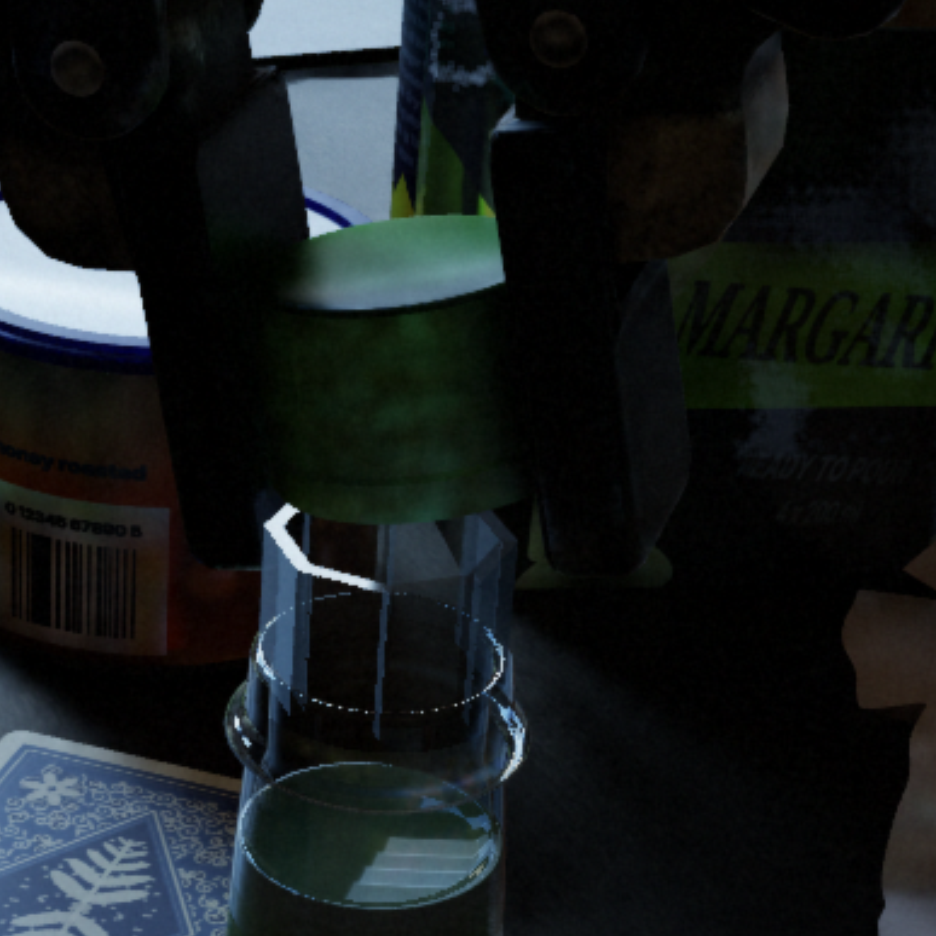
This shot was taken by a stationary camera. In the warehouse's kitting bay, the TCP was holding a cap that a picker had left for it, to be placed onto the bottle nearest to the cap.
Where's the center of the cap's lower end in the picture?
(426, 464)

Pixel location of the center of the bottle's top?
(391, 533)

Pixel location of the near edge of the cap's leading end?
(420, 524)

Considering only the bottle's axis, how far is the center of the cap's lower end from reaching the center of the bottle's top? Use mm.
3.1 mm

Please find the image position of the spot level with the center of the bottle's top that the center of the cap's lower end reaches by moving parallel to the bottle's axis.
(424, 498)

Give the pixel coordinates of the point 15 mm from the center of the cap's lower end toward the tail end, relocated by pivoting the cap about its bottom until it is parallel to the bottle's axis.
(438, 297)

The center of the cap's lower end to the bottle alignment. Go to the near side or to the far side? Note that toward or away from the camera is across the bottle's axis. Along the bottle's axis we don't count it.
near side

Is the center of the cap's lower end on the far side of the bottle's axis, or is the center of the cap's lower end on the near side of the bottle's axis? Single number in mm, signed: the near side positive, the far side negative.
-6.7

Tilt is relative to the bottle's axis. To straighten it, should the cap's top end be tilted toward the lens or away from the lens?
Toward the lens, 5.0 degrees.

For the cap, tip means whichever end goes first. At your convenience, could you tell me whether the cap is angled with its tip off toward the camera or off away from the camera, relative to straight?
Toward
